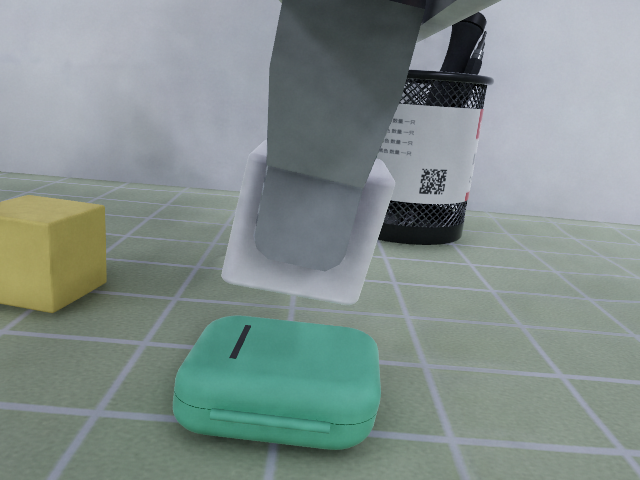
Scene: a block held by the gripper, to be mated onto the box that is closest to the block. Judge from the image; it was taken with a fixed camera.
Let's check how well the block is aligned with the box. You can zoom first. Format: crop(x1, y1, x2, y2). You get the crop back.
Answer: crop(110, 100, 490, 480)
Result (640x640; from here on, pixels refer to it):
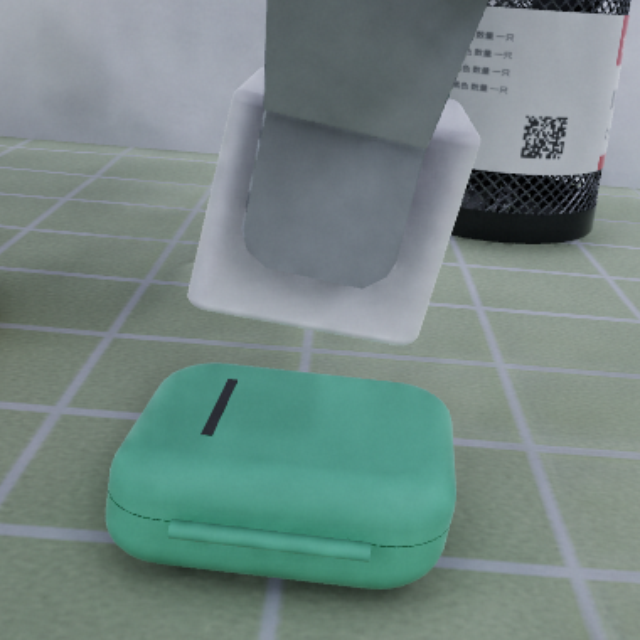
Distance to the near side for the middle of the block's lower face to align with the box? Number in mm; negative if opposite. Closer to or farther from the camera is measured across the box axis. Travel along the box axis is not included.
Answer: -0.4
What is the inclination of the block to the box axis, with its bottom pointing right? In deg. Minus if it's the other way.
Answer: -5
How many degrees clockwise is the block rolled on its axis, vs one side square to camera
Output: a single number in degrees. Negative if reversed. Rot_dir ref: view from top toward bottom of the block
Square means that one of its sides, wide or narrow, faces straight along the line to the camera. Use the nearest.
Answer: 1
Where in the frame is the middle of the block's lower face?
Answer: (308, 290)
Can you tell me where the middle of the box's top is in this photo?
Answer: (298, 413)
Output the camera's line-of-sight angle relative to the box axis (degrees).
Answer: 62°
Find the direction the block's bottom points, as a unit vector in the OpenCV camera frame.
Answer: [-0.18, 0.94, 0.29]
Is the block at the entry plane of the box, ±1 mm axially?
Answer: No
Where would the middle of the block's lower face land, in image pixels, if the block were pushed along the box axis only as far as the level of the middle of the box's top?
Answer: (298, 414)
